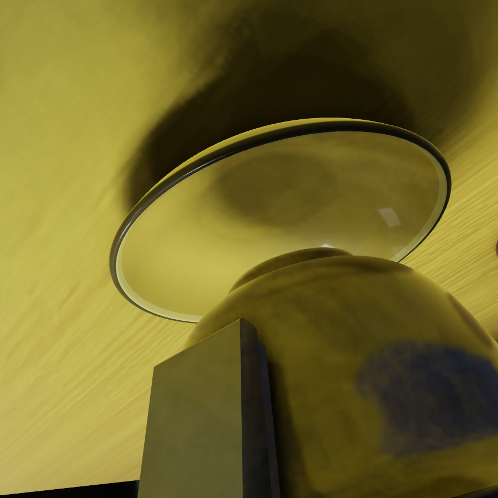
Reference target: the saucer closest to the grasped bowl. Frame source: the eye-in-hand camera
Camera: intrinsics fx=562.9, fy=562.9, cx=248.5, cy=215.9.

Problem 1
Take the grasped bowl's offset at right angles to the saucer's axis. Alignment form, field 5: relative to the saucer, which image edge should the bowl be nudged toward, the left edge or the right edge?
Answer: Right edge
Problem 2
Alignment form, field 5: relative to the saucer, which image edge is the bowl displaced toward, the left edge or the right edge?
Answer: Left edge
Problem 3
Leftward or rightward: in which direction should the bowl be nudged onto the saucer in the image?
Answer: Rightward
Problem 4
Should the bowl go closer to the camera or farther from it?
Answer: Farther
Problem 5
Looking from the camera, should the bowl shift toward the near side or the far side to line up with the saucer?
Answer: Far side
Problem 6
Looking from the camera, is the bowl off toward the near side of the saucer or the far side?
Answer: Near side
